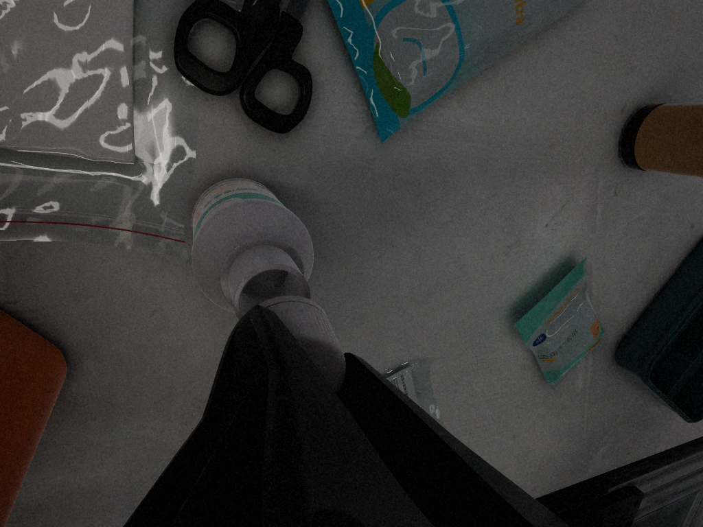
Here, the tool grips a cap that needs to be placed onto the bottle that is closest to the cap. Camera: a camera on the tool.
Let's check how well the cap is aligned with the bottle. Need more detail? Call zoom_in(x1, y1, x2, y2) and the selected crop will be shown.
zoom_in(160, 190, 400, 430)
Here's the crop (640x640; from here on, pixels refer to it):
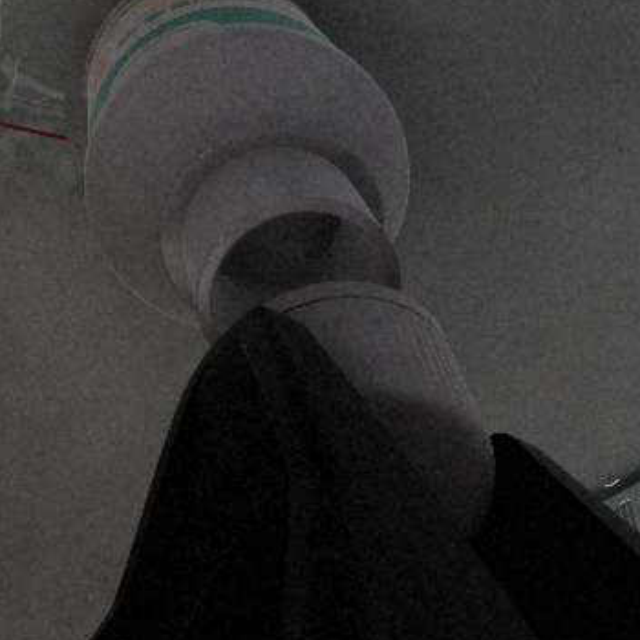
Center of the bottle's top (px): x=302, y=293
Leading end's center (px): x=331, y=387
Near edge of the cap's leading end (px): x=289, y=290
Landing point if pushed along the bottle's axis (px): x=327, y=376
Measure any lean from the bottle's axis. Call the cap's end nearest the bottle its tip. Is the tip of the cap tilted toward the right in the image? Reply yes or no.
yes
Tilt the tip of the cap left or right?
Left
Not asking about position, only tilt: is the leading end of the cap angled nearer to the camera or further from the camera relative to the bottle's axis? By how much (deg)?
Nearer, 5 degrees
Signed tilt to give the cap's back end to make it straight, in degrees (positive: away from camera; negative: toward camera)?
-5°
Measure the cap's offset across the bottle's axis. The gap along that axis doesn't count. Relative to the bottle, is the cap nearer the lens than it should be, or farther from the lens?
Farther
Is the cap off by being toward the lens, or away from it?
Away from the lens, 11 mm.
